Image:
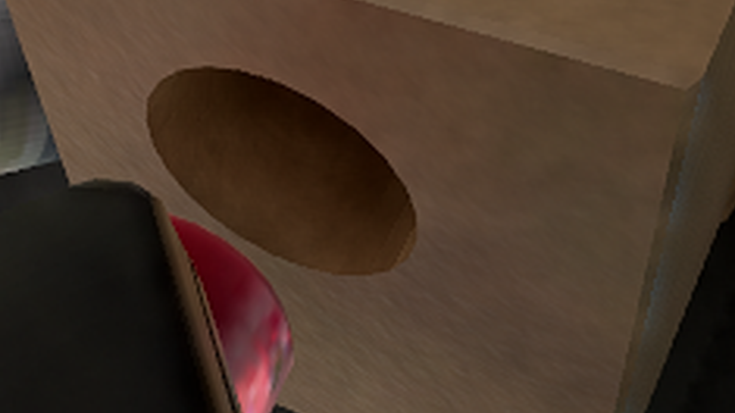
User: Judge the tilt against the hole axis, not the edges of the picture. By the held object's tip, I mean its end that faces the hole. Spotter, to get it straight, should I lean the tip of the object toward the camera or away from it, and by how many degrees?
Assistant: Toward the camera, 9°
